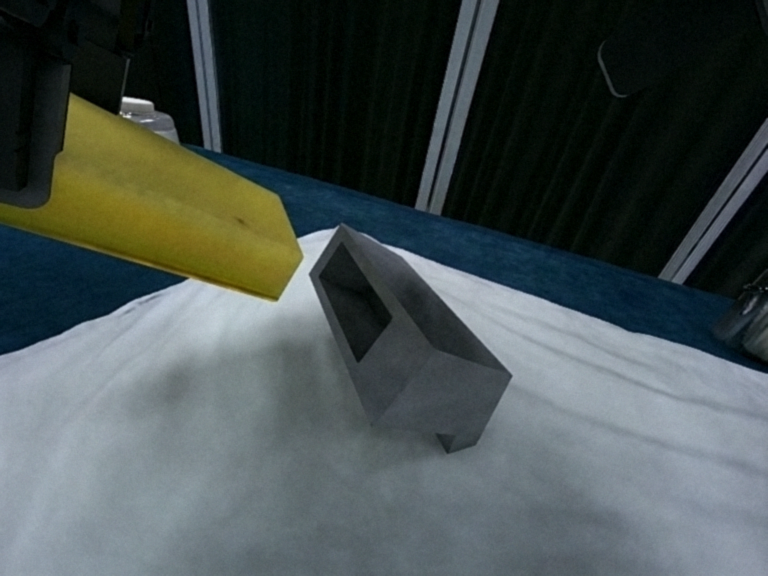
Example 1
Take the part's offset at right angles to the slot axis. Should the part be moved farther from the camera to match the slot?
No

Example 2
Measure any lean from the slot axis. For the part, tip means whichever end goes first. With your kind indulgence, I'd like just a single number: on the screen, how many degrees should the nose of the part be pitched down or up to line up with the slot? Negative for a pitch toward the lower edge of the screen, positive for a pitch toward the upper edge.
-2°

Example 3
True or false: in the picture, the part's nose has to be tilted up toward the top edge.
False

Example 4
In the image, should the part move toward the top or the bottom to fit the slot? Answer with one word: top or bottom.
bottom

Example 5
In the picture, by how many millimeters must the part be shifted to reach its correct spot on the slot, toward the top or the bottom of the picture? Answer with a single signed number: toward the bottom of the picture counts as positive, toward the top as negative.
+9.5 mm

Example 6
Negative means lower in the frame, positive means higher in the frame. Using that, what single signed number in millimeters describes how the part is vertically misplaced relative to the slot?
+9.5 mm
